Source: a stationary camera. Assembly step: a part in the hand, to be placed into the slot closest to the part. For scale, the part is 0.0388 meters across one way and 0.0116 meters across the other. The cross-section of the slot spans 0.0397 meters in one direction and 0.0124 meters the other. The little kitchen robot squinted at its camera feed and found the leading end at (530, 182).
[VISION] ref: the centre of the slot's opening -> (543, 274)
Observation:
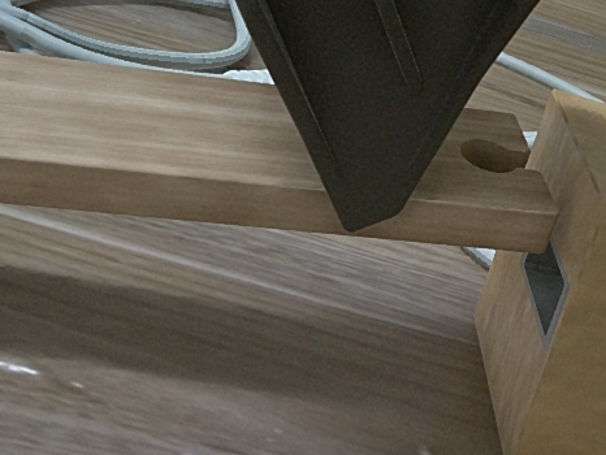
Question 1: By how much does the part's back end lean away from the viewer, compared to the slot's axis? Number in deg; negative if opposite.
-10
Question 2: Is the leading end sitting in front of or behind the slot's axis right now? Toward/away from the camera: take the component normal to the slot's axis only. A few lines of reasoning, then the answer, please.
Leading end at (530, 182), slot at (543, 274)
Gap along the axis ≈ 5.8 mm
Pushed straight in, it lands at (554, 188)
Its miss has a component of 11.7 px away from the viewer
Scale that way ≈ 1.05 px/mm
Offset = 11.7 / 1.05 = 11.1 mm
So: Behind
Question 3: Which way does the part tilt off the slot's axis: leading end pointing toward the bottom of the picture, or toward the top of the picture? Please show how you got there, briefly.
Leading end at (530, 182)
50 mm back along its center line: (312, 158)
If it were straight, that would be at (312, 121)
The difference has a component of 35.9 px toward the bottom of the picture
At about 4.68 px/mm, that's 35.9 / 4.68 = 7.7 mm
Its back end leans asin(7.7 / 50) = 9° that way, so its leading end points toward the top of the picture
So: Up
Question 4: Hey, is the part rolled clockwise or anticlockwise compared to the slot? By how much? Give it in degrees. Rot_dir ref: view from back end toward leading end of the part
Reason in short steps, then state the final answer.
Across its leading end, its midline runs from (522, 203) to (538, 160)
Matched to the slot, that would run from (523, 206) to (536, 157)
So it's rolled about 14° clockwise
So: Clockwise, 14°
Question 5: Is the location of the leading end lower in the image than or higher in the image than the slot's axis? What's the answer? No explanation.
Higher
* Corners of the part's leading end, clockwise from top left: (515, 111), (562, 213), (545, 256), (500, 153)
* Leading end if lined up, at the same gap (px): (517, 267)
